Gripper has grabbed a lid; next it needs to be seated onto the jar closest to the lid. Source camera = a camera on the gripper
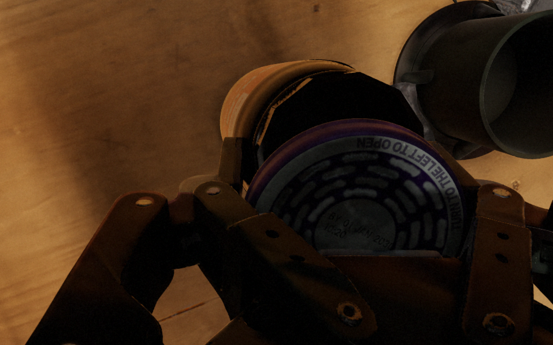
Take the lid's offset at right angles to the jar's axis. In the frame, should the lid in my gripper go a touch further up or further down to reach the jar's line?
up
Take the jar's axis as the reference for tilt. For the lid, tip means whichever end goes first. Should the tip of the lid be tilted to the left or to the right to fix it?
The tip should be tilted to the left.
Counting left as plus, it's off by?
3.8 mm
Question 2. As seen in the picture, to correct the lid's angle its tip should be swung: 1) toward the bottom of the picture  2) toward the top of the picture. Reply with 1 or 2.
1
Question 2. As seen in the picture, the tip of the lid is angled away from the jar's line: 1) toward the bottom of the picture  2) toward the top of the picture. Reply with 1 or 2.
2
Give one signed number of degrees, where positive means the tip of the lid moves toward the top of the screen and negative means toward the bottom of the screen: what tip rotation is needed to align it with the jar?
-8
